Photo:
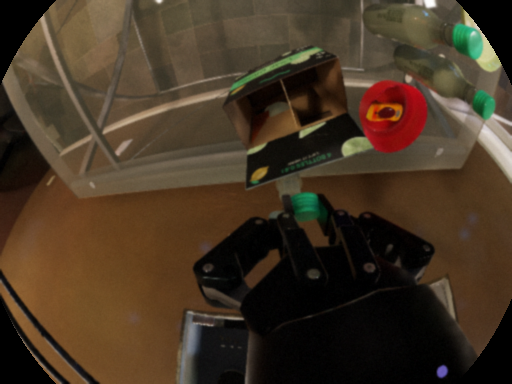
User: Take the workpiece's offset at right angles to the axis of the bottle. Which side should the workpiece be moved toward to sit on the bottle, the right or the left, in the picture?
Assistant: left

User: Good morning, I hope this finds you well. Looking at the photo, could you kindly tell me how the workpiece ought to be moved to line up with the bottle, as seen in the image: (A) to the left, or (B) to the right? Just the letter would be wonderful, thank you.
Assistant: A

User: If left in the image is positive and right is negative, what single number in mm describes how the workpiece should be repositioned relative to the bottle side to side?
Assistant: +11.0 mm

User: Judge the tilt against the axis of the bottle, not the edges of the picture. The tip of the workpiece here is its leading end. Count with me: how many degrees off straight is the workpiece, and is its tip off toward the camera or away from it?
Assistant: 12.4 degrees, toward the camera.

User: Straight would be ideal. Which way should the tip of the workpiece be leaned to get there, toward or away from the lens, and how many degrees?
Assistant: Away from the lens, 12.4°

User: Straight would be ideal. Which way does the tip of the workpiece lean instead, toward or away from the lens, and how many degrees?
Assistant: Toward the lens, 12.4°
